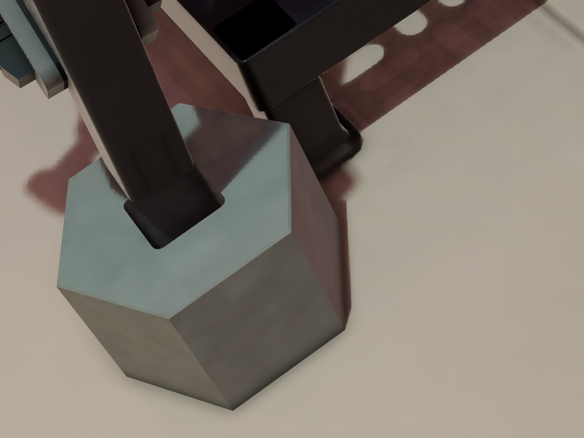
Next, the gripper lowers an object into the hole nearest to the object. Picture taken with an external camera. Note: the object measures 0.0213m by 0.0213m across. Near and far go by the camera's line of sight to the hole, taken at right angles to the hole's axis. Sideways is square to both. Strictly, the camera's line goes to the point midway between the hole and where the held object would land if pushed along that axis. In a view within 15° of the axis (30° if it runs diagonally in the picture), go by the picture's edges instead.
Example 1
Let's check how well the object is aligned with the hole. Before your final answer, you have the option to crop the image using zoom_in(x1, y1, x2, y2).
zoom_in(0, 0, 340, 340)
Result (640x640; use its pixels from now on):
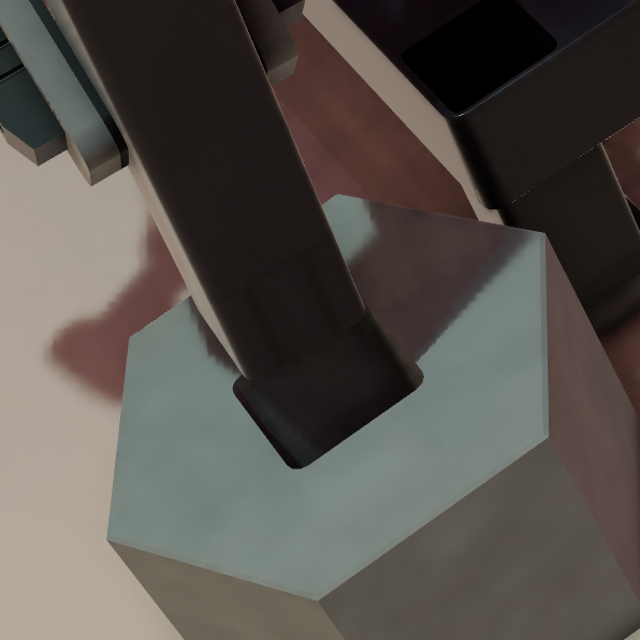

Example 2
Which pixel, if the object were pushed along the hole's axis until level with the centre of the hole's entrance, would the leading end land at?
[327, 382]

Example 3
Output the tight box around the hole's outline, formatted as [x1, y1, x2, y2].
[227, 293, 429, 475]

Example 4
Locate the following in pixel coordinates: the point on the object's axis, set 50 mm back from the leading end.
[177, 83]

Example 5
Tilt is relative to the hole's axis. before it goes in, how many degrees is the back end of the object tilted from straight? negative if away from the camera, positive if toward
+4°

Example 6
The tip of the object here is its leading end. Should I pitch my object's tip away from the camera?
No.

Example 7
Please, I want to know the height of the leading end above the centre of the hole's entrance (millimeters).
18.3 mm

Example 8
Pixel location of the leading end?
[281, 310]

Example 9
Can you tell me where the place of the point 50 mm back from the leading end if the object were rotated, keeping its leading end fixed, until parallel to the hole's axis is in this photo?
[140, 86]

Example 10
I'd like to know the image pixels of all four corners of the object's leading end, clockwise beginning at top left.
[194, 304], [311, 236], [371, 316], [250, 386]

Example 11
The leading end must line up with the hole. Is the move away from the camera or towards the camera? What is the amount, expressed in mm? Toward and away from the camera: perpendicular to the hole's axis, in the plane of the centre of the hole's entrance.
Away, 0.1 mm

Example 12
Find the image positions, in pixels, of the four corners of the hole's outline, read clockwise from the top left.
[227, 384], [357, 293], [429, 380], [294, 475]

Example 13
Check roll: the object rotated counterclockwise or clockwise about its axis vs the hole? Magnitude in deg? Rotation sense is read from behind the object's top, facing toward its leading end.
Clockwise, 1°

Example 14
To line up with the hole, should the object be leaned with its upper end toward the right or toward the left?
Its upper end should be leaned toward the left.

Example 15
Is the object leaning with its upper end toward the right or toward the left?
Its upper end is leaning toward the right.

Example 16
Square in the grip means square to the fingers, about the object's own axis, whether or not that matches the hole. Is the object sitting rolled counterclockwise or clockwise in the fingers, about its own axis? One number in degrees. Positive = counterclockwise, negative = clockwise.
0

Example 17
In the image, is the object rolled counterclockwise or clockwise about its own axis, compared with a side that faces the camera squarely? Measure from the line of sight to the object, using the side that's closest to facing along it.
Counterclockwise

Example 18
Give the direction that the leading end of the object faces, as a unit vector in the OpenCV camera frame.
[0.22, 0.61, 0.76]
